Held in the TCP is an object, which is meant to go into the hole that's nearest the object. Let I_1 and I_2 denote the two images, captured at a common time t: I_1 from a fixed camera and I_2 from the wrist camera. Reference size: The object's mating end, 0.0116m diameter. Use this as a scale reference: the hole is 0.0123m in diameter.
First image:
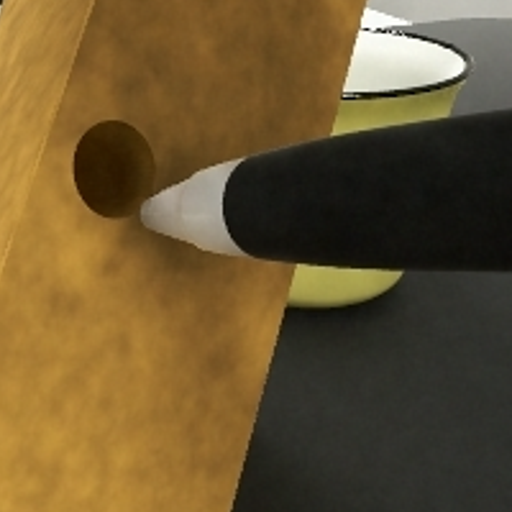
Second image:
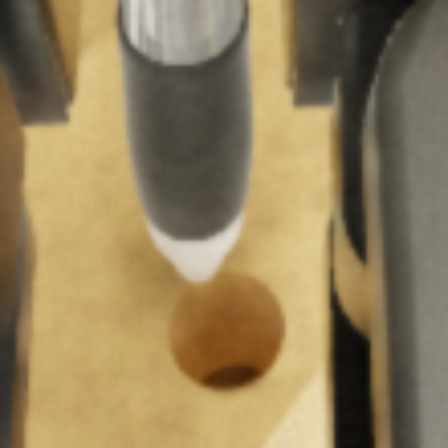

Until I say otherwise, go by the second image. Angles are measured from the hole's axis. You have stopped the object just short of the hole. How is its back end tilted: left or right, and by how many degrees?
Right, 1.5°
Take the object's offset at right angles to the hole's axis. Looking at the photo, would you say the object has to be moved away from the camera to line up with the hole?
No
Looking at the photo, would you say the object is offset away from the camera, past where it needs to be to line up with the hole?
Yes
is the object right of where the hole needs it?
no
